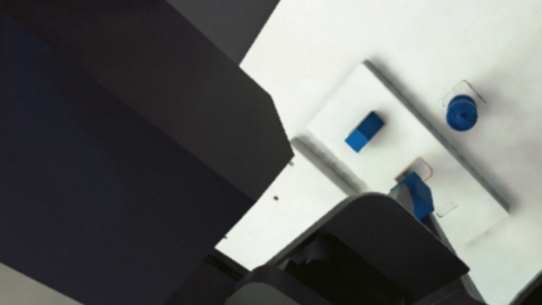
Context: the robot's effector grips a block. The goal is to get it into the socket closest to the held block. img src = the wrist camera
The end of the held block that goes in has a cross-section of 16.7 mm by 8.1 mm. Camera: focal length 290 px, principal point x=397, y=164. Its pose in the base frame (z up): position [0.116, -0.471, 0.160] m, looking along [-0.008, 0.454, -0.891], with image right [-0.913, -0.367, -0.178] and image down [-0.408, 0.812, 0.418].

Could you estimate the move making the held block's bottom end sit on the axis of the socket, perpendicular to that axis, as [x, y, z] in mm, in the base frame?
[-2.4, 0.9, 0.0]
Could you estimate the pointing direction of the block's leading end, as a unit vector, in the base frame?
[0.16, 0.04, -0.99]
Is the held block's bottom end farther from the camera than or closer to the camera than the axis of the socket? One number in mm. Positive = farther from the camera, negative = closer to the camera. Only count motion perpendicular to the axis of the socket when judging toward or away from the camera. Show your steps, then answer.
Leading end at x=406, y=185, socket at x=413, y=176
Gap along the axis ≈ 14.0 mm
Pushed straight in, it lands at x=410, y=173
Its miss has a component of 1.9 px closer to the camera
Scale that way ≈ 1.57 px/mm
Offset = 1.9 / 1.57 = 1.2 mm
=> -1.2
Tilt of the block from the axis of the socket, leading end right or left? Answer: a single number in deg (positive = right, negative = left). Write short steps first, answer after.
Leading end at x=406, y=185
10 mm back along its center line: x=407, y=195
If it were straight, that would be at x=403, y=195
The difference has a component of 3.3 px right
At about 2.05 px/mm, that's 3.3 / 2.05 = 1.6 mm
Its rear end leans asin(1.6 / 10) = 9° that way, so its leading end points left
=> -9
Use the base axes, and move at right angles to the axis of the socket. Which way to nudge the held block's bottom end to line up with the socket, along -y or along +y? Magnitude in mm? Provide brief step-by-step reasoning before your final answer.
Move right ≈ 2.2 mm, along [-0.99, -0.15, 0.00]
Move farther from the camera ≈ 1.2 mm, along [-0.15, 0.99, 0.00]
y: 2.2 × -0.15 + 1.2 × 0.99 = 0.9 mm
=> 0.9 mm +y
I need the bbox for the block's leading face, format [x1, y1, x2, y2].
[391, 171, 421, 196]
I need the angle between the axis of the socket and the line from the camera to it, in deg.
28
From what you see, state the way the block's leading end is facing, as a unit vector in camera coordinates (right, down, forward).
[0.02, -0.45, 0.89]
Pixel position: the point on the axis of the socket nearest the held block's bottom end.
x=410, y=188
